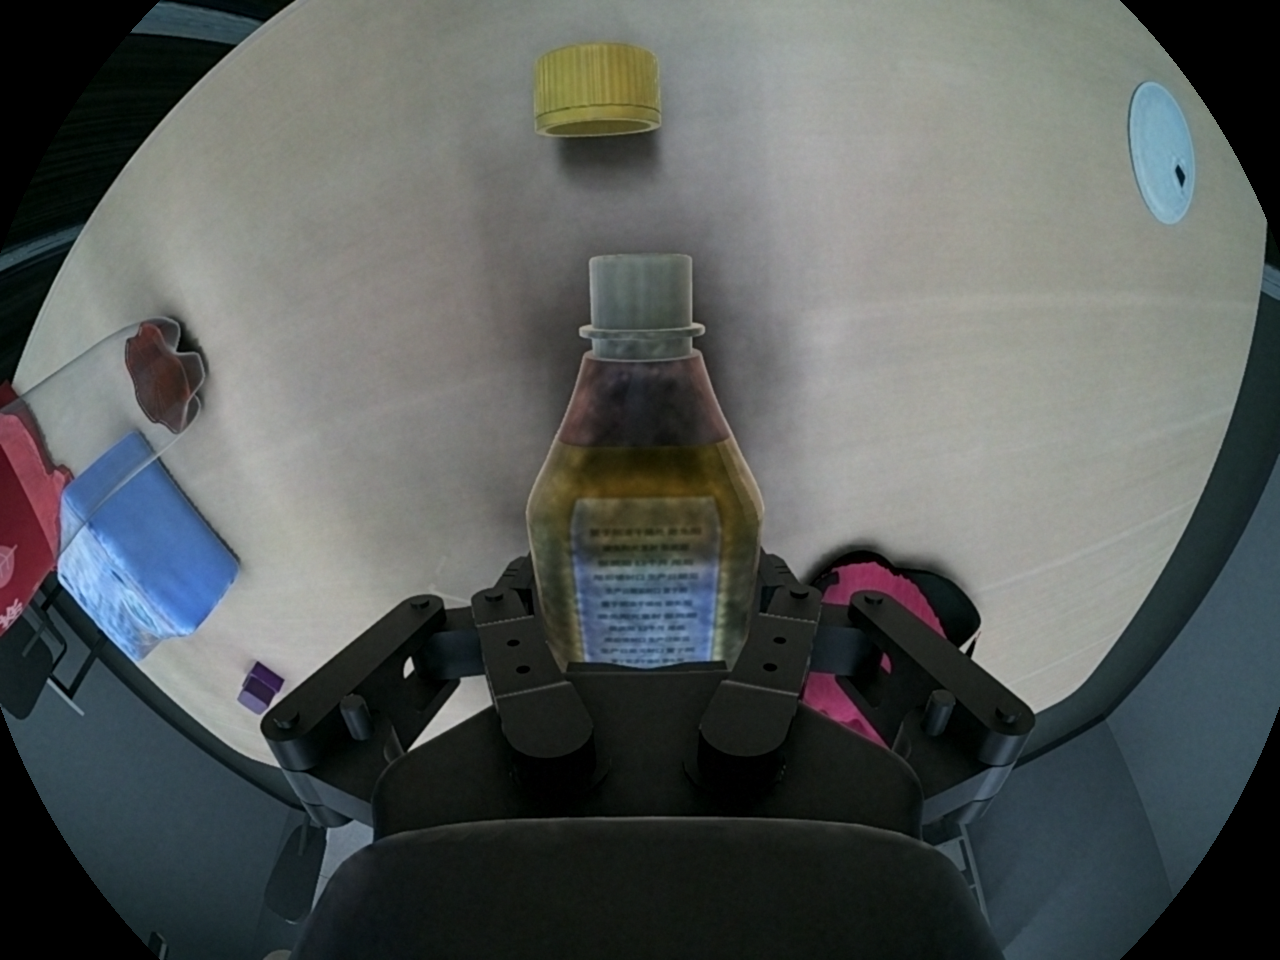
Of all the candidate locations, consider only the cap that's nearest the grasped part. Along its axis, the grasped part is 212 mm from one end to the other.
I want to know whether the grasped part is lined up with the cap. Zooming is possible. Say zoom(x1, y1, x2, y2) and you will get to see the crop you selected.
zoom(320, 0, 990, 670)
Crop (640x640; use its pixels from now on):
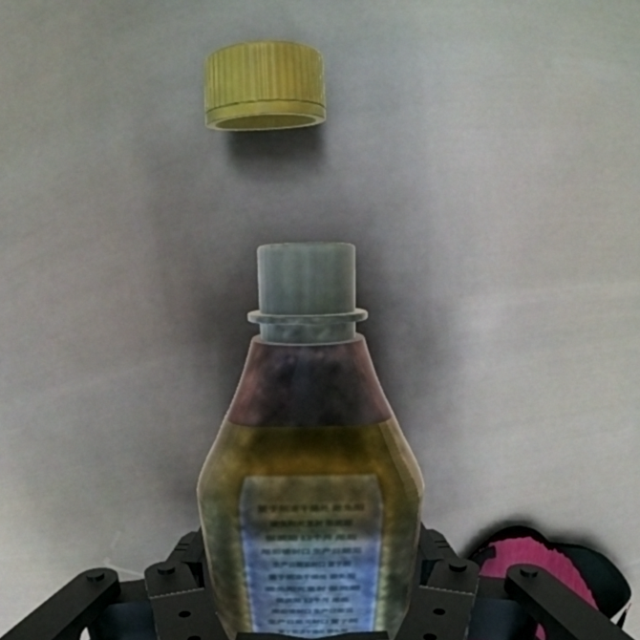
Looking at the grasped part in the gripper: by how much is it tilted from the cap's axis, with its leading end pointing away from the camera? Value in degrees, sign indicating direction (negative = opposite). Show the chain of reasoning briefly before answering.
If it were straight, the grasped part would be seen about 97° from end-on
It's seen about 87° from end-on
Its back end leans 97 - 87 = 10° toward the camera, so its leading end points away from the camera
So: +10
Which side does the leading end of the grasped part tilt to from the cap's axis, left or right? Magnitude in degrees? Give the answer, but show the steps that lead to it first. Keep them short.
Leading end at (306, 245)
50 mm back along its center line: (309, 423)
If it were straight, that would be at (310, 410)
The difference has a component of 2.1 px left
At about 3.37 px/mm, that's 2.1 / 3.37 = 0.6 mm
Its back end leans asin(0.6 / 50) = 1° that way, so its leading end points right
So: Right, 1°
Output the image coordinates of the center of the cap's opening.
(265, 122)
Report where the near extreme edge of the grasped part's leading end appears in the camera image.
(308, 241)
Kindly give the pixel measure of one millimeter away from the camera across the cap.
0.6
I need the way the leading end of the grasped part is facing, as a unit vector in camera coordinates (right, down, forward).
[-0.02, -0.91, -0.41]
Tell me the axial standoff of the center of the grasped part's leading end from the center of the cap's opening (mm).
34.2 mm
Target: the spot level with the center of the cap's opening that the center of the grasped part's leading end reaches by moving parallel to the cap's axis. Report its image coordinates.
(302, 119)
